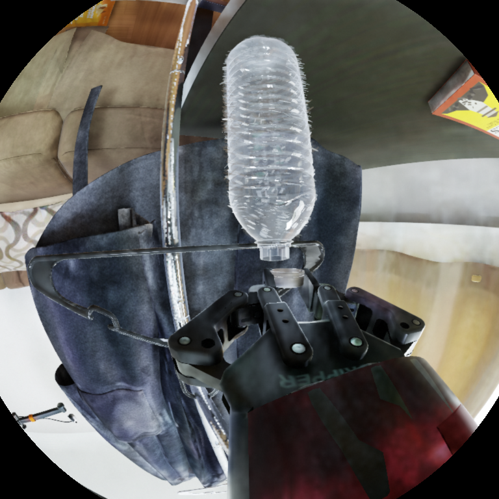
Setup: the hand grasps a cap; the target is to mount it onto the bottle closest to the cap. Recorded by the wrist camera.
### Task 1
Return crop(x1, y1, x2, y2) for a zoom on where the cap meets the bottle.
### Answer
crop(230, 200, 330, 300)
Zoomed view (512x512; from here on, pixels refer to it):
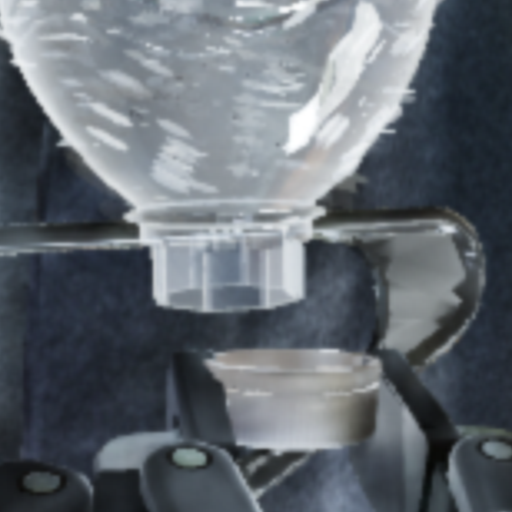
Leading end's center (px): (292, 359)
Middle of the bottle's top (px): (227, 296)
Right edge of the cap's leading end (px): (380, 359)
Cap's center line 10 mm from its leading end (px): (290, 421)
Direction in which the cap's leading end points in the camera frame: [0.00, -1.00, -0.03]
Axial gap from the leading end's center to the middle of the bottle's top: 0.0118 m
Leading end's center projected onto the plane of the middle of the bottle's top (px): (291, 286)
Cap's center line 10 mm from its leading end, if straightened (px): (292, 419)
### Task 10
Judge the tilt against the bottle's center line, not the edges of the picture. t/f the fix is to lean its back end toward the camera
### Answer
false
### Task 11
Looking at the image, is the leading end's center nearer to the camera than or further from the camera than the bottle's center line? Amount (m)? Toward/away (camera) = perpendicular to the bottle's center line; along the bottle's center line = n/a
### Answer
Unclear from this view: somewhere between 0.0020 m further and 0.0140 m further. I'd look again from closer, or from another side.
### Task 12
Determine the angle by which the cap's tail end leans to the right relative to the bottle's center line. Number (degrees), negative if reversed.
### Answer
-1
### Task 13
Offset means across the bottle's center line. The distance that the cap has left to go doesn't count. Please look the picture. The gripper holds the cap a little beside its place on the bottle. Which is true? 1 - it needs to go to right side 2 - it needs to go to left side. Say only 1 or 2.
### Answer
2
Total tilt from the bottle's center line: 6°
